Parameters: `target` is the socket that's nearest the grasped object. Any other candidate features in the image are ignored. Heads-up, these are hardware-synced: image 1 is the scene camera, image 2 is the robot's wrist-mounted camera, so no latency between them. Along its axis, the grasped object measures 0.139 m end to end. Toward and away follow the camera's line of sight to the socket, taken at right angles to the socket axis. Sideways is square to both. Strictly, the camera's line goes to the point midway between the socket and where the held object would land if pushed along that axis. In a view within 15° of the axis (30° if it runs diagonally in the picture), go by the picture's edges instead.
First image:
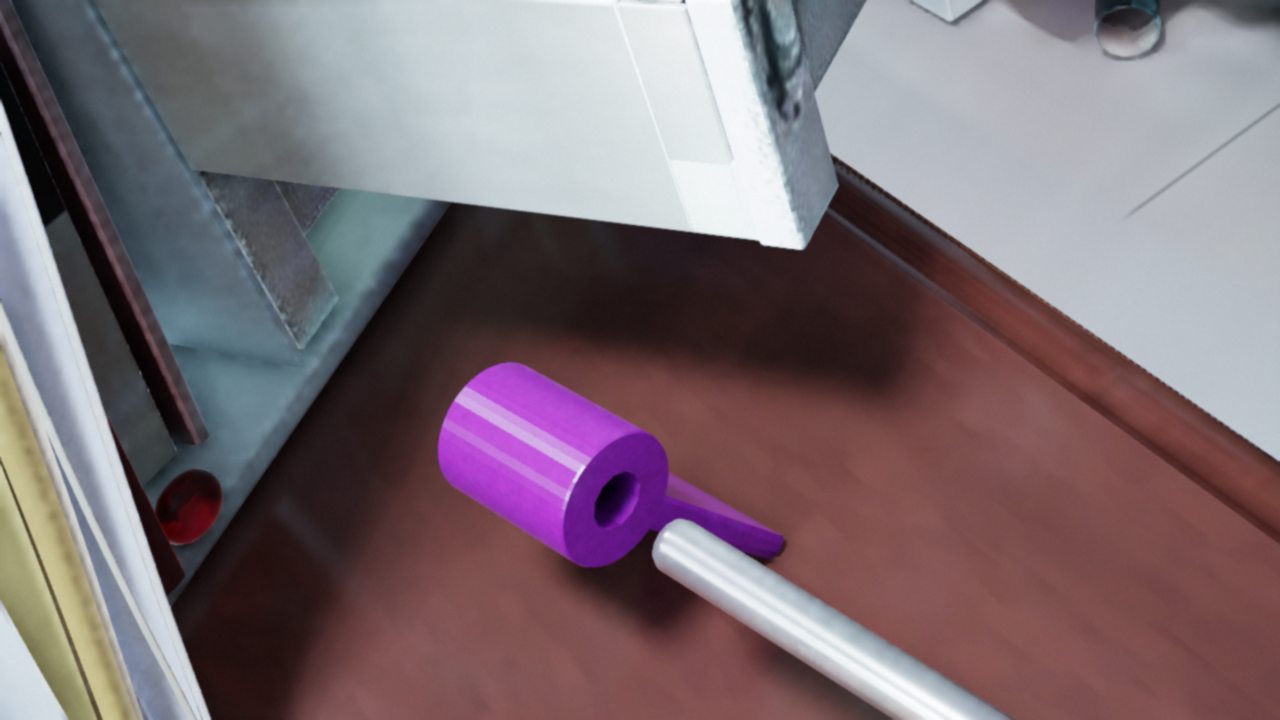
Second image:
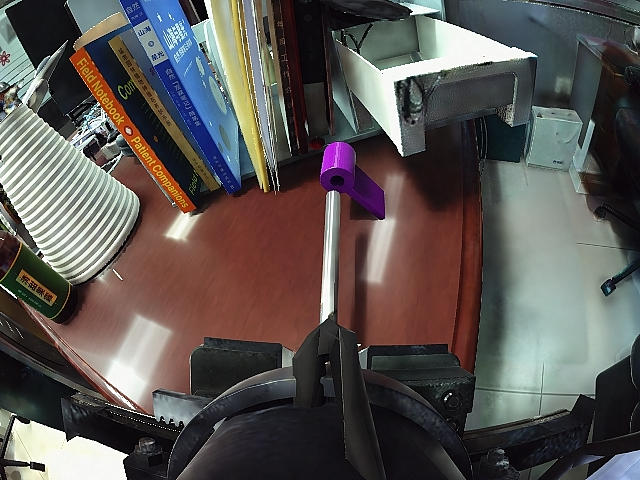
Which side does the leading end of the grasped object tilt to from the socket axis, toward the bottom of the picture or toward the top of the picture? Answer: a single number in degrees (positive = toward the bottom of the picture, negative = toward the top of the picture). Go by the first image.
-1

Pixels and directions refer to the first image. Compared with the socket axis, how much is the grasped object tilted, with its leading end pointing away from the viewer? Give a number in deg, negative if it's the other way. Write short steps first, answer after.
If it were straight, the grasped object would be seen about 55° from end-on
It's seen about 62° from end-on
Its back end leans 62 - 55 = 7° away from the viewer, so its leading end points toward the viewer
Final answer: -7

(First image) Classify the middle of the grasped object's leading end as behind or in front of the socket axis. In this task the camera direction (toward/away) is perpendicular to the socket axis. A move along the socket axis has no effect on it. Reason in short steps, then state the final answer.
The first image: leading end at [664, 538], socket at [617, 500]
The second image: leading end at [333, 193], socket at [337, 181]
Let g be the gap along the axis, d the offset away from the first image's camera, and s the offset downward in the first image
s ≈ 1.5 mm
In the first image it looks 10.2 mm out along the axis: 0.8 g + 0.59 d = 10.2
In the second image it looks -1.9 mm across the axis (right is positive): 0.64 d - 0.77 s = -1.9
Solving: g = 13.6 mm, d = -1.2 mm
Final answer: In front
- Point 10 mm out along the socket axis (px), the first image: [657, 524]
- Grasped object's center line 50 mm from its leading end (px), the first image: [903, 687]
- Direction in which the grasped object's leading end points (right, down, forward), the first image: [-0.74, -0.42, 0.52]
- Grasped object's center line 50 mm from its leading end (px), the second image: [331, 254]
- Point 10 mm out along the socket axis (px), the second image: [336, 190]
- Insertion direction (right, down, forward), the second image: [0.10, -0.79, 0.61]
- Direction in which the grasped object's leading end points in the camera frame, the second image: [0.05, -0.85, 0.53]
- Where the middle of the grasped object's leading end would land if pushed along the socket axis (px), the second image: [334, 180]
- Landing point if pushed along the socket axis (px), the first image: [609, 506]
